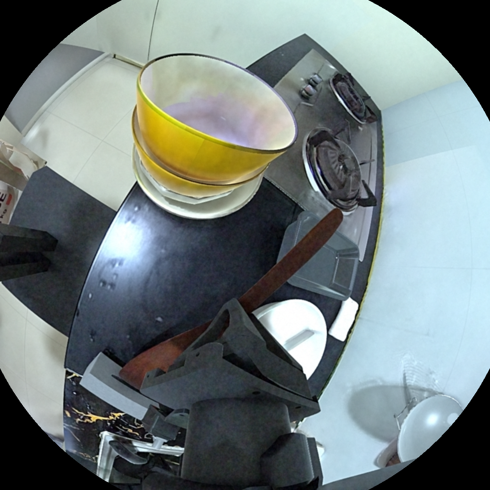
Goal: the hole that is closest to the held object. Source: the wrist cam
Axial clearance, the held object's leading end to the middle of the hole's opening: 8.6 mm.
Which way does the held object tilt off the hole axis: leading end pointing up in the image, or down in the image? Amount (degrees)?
0.8 degrees down

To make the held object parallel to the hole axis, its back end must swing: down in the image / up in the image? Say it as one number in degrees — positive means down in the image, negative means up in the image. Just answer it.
0.8

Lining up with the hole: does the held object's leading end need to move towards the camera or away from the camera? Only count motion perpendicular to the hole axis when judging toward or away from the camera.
Away

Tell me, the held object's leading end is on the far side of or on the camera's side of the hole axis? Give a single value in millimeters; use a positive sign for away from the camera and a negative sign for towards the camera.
-4.1
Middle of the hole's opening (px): [136, 388]
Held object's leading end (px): [138, 389]
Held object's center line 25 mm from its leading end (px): [148, 383]
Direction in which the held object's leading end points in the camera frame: [-0.73, 0.68, -0.03]
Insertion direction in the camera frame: [-0.74, 0.67, -0.02]
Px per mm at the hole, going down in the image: 0.8
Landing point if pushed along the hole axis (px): [135, 391]
